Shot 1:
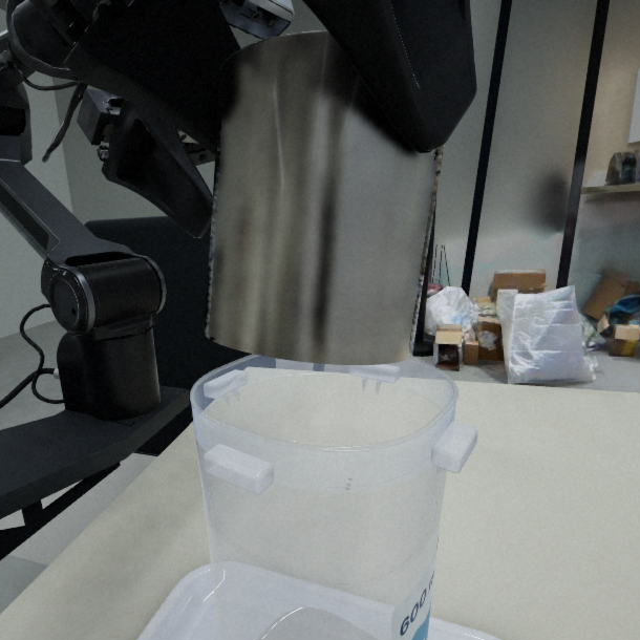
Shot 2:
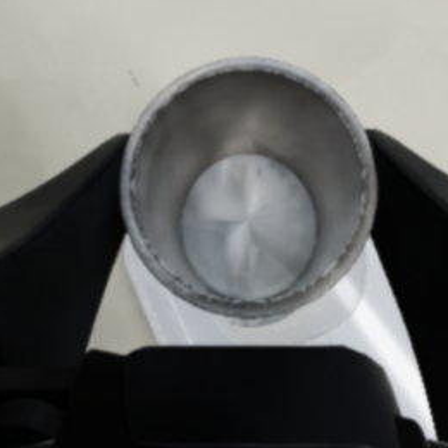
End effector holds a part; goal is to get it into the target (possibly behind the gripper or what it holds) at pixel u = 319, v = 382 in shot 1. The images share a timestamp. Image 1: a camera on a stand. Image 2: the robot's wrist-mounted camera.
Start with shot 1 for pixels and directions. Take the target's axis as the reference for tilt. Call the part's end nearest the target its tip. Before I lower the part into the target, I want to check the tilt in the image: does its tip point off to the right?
No

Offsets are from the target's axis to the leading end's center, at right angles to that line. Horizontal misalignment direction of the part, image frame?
left

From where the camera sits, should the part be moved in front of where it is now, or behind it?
in front

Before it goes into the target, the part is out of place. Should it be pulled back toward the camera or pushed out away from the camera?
Pulled back

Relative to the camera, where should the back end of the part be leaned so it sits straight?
Toward the camera

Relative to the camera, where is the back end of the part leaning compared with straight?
Away from the camera

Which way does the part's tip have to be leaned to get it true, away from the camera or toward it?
Away
